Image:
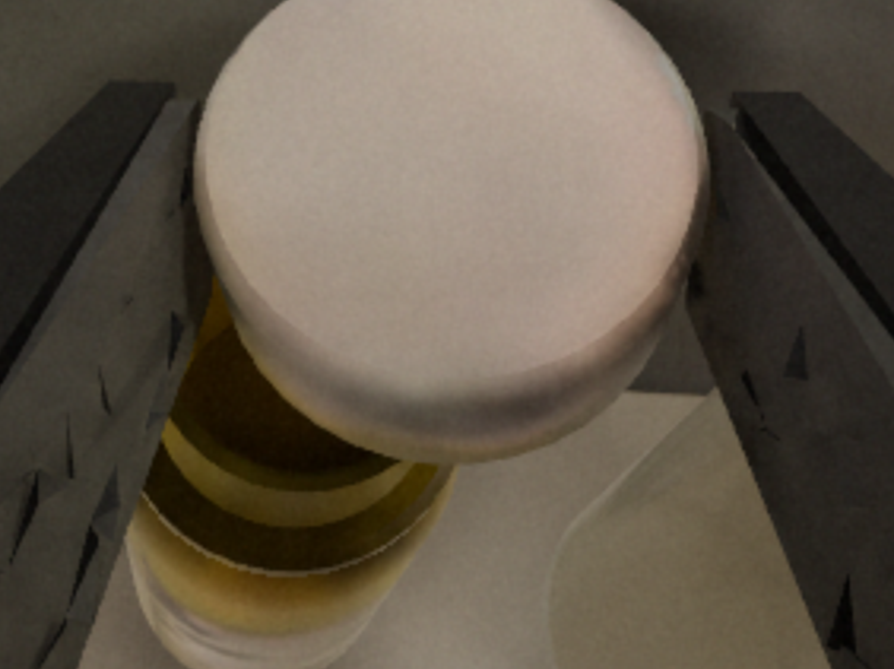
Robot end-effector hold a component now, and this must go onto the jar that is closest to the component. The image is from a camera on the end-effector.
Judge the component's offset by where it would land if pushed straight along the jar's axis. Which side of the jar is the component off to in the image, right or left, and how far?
Right, 8 mm
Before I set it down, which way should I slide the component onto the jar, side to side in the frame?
Left
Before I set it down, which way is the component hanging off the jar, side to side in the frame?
Right
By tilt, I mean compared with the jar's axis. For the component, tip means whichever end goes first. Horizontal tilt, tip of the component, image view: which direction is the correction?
Left
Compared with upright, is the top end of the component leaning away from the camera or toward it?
toward
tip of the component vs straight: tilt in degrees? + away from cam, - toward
+6°
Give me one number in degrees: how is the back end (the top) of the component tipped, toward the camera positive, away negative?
+6°
